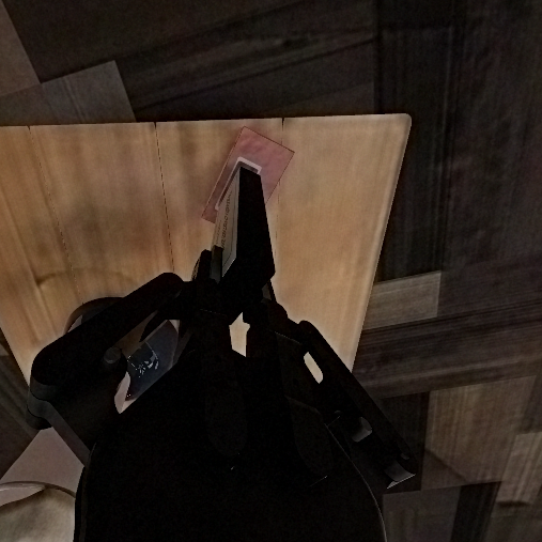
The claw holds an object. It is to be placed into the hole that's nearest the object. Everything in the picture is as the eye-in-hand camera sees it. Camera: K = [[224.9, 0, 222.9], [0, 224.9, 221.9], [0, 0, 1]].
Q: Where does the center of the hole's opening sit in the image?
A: [237, 188]

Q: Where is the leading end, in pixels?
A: [238, 193]

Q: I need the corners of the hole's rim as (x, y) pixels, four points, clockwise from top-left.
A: [238, 160], [258, 170], [235, 214], [216, 206]

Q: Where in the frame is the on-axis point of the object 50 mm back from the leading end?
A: [236, 218]

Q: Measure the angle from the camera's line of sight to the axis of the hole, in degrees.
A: 12°

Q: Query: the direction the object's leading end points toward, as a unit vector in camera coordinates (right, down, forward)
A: [0.08, -0.55, 0.83]

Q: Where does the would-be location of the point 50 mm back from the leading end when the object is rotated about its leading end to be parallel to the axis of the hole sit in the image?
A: [241, 206]

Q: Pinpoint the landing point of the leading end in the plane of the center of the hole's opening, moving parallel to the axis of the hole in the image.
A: [237, 190]

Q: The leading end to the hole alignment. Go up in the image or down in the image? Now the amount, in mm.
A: up, 1.6 mm

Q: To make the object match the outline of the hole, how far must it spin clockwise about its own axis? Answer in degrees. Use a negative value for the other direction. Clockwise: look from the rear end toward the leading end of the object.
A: 0

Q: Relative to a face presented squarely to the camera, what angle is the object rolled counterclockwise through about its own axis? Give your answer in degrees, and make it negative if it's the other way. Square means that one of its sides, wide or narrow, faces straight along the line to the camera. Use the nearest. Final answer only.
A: -24

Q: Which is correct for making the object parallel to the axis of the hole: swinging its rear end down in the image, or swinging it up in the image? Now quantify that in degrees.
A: up, 13°

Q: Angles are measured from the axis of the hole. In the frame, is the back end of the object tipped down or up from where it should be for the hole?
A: down

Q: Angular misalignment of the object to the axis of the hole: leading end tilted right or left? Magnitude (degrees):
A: right, 4°

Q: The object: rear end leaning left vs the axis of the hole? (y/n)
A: yes
